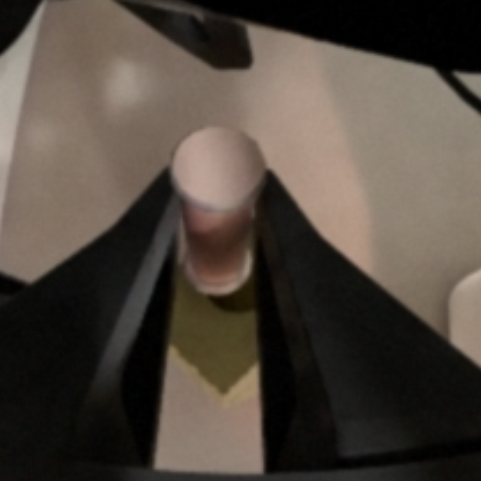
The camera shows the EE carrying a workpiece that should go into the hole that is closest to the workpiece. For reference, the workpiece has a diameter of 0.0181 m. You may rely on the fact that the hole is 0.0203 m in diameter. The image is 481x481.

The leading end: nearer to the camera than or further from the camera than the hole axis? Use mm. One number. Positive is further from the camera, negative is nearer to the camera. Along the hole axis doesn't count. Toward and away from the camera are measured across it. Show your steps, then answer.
Leading end at (216, 264), hole at (238, 279)
Gap along the axis ≈ 11.6 mm
Pushed straight in, it lands at (217, 277)
Its miss has a component of 1.7 px further from the camera
Scale that way ≈ 3.19 px/mm
Offset = 1.7 / 3.19 = 0.5 mm
Final answer: 0.5
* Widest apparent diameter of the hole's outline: 70 px
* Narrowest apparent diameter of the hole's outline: 64 px
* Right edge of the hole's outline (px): (273, 280)
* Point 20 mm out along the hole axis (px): (240, 255)
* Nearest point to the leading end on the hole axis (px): (239, 266)
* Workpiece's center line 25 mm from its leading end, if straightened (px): (215, 226)
